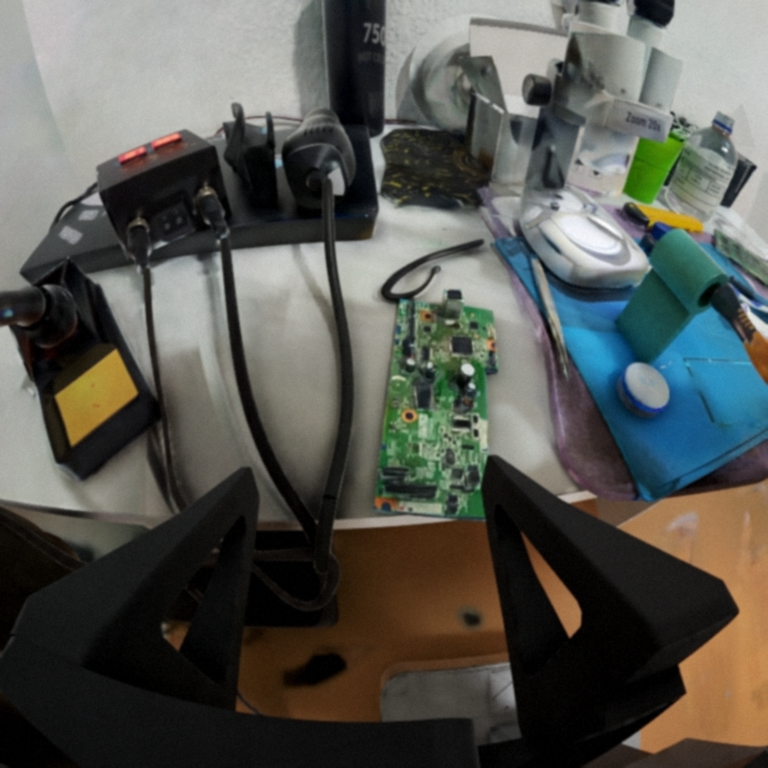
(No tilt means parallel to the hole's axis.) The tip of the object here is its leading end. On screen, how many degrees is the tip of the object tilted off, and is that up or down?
2.9°, up
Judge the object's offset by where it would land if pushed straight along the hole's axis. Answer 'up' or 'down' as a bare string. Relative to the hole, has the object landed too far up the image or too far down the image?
up
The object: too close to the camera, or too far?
Too close
